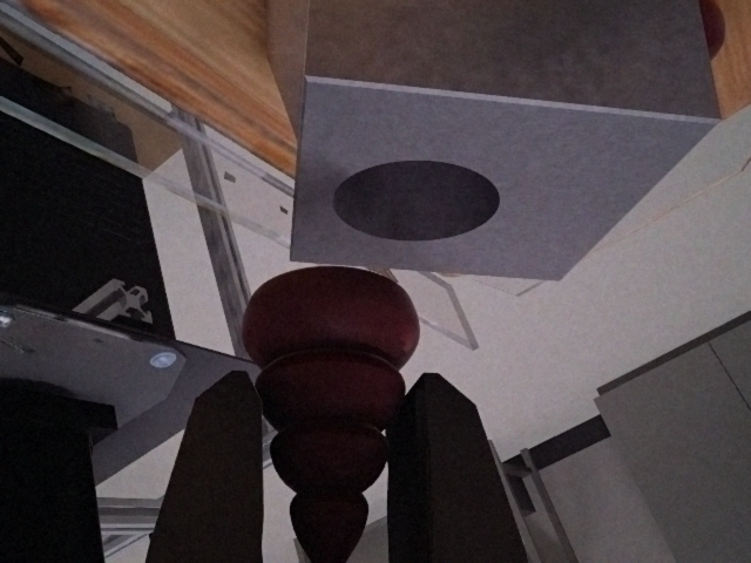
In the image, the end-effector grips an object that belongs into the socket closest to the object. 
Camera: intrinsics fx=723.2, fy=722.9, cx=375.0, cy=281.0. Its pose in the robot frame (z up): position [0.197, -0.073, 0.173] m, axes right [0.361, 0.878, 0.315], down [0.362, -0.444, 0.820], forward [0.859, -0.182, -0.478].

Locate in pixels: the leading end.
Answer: (331, 299)
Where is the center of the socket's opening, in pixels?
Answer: (415, 204)
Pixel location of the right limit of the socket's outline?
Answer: (498, 206)
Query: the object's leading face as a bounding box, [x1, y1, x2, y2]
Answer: [255, 258, 407, 332]
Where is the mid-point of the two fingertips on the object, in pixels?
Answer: (329, 397)
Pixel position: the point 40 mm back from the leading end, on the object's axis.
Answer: (329, 503)
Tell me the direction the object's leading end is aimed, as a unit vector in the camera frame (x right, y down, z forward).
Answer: [-0.02, -0.86, 0.50]
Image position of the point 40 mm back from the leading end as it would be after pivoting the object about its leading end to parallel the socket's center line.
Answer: (322, 508)
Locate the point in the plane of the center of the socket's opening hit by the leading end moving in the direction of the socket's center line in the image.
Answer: (336, 186)
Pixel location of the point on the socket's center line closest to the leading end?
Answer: (416, 313)
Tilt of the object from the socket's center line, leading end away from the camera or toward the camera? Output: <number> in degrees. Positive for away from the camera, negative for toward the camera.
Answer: 8
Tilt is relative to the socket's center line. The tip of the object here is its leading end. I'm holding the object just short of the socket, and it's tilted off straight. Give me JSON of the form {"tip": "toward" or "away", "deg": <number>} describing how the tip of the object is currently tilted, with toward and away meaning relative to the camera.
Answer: {"tip": "away", "deg": 8}
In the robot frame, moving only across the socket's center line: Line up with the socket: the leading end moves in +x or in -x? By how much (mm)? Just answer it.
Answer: +x, 13 mm
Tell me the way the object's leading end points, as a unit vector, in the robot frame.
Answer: [0.11, 0.27, -0.96]
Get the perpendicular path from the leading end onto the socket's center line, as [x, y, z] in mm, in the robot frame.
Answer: [13.3, 12.5, 4.7]
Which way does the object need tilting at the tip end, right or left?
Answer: Right
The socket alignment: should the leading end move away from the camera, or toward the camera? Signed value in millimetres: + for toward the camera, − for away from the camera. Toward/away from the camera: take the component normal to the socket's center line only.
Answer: -7
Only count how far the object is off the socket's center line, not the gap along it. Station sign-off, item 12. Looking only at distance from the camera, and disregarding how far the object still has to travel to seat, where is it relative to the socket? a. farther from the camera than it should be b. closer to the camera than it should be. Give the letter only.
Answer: b
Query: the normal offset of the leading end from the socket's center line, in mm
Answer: 19 mm
